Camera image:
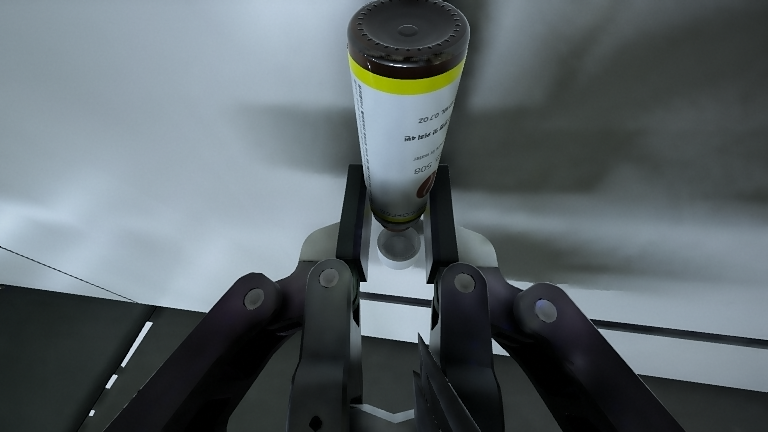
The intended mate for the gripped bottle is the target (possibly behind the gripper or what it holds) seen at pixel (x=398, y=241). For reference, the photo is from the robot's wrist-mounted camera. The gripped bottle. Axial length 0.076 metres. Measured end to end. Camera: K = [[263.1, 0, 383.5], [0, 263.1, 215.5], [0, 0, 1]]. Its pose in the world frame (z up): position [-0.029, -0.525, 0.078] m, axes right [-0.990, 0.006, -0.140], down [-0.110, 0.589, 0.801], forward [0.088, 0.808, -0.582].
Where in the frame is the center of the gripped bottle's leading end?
[396, 215]
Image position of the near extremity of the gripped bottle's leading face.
[395, 232]
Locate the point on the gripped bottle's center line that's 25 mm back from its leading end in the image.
[398, 182]
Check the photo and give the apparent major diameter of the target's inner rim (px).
37
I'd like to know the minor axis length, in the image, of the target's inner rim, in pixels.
31
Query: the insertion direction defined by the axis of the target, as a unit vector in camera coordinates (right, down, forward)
[0.01, 0.59, 0.81]
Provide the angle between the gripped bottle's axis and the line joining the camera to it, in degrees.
29
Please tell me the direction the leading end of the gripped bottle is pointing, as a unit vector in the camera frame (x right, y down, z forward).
[0.01, 0.48, 0.88]
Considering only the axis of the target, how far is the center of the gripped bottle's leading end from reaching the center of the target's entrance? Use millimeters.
18.2 mm
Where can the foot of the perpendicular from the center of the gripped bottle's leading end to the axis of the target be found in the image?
[400, 220]
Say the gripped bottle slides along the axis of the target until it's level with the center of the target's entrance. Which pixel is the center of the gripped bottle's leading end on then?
[395, 237]
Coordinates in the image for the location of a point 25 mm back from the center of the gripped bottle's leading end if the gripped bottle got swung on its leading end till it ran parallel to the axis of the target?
[399, 175]
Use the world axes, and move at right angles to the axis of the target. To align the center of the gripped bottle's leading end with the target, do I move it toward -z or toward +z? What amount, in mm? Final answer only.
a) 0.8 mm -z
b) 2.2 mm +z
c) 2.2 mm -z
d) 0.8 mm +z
b
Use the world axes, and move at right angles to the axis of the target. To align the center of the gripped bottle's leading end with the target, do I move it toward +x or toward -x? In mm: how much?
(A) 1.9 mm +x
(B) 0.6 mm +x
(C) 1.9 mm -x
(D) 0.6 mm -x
C
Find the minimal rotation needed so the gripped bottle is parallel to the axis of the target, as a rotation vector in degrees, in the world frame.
[7, 0, 1]
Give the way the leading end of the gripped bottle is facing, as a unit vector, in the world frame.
[0.01, 0.99, -0.13]
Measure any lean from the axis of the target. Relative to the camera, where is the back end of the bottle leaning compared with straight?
Toward the camera
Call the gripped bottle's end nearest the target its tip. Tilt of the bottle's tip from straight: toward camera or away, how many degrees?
Away, 7°
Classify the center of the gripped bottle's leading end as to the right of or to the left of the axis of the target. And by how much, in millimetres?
1.8 mm left
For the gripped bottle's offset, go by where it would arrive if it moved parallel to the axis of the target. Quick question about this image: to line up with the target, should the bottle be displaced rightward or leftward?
It should be displaced rightward.
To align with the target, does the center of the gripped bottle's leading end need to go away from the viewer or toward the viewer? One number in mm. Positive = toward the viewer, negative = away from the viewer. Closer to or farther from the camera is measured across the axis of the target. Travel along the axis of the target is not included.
2.3
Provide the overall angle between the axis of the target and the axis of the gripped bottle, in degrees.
7
